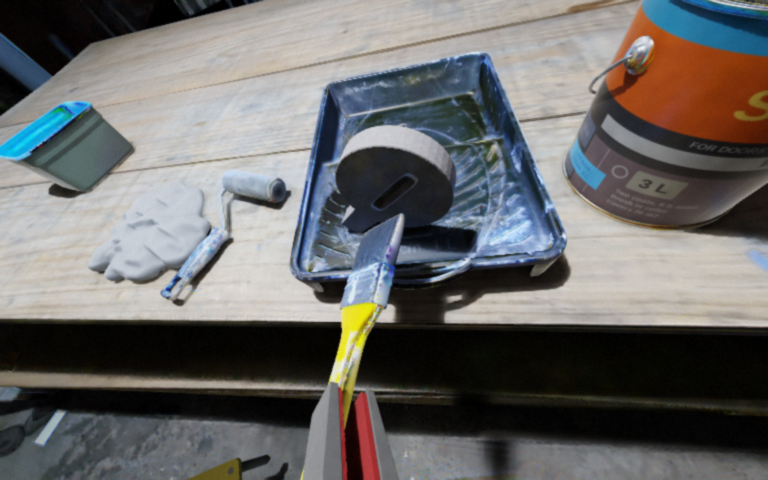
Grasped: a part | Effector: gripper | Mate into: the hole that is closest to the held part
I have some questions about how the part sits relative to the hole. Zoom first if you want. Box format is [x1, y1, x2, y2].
[220, 80, 580, 440]
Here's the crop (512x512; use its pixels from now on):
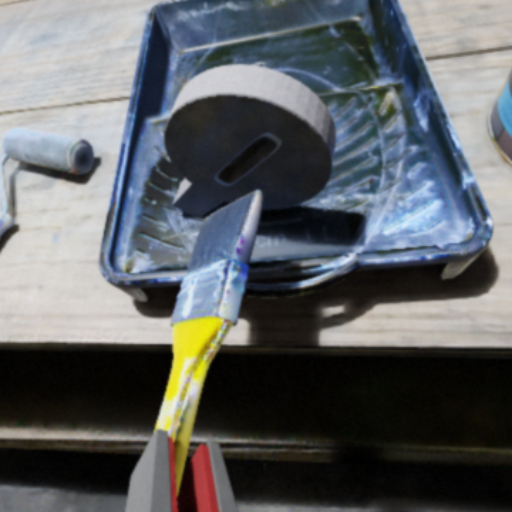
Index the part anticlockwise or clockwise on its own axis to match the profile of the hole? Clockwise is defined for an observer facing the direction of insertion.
anticlockwise
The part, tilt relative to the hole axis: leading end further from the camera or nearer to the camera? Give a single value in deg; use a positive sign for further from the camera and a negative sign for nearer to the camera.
1
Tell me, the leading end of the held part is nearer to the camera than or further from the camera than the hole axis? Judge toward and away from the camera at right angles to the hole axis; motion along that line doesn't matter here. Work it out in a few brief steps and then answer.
Leading end at [231, 205], hole at [244, 162]
Gap along the axis ≈ 24.1 mm
Pushed straight in, it lands at [241, 171]
Its miss has a component of 9.3 px further from the camera
Scale that way ≈ 1.08 px/mm
Offset = 9.3 / 1.08 = 8.6 mm
Answer: further
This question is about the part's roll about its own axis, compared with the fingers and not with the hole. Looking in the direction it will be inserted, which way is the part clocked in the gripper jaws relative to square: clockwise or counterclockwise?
Clockwise
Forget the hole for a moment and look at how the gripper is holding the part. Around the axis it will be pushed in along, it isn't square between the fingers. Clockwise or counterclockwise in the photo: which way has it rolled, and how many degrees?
clockwise, 11 degrees
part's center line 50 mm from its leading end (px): [209, 290]
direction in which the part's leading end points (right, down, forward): [0.21, -0.85, 0.49]
